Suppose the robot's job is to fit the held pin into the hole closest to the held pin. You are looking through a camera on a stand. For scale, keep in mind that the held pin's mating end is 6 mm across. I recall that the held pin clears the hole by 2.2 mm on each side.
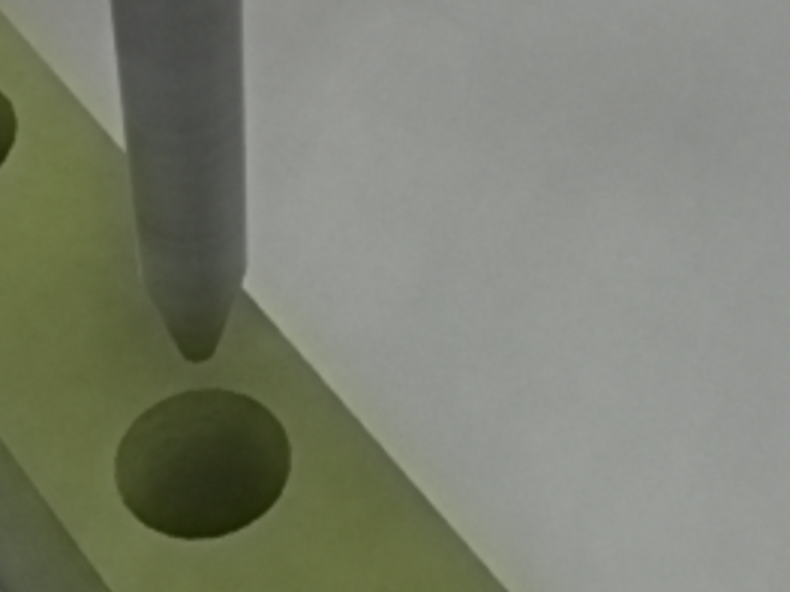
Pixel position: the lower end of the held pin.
(198, 351)

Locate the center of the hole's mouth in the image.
(201, 462)

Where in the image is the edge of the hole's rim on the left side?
(114, 475)

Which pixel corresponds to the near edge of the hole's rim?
(209, 539)

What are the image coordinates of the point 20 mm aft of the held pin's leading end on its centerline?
(180, 69)

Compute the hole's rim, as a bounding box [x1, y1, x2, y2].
[114, 389, 290, 539]

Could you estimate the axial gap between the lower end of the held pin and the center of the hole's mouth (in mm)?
1.6 mm

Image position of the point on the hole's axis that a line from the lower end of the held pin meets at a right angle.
(200, 448)

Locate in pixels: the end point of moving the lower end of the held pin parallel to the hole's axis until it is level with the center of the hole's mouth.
(200, 367)

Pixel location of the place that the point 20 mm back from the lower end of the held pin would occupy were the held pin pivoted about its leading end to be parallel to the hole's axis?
(173, 98)

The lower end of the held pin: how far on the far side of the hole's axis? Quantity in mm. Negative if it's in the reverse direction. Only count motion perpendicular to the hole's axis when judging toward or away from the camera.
+6.7

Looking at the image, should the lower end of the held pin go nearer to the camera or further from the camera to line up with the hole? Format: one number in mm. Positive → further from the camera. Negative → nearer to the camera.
-6.7

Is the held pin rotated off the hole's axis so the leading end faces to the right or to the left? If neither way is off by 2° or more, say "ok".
ok

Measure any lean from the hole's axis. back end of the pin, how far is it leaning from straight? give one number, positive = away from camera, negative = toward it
+5°

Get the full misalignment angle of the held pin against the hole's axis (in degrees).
5°
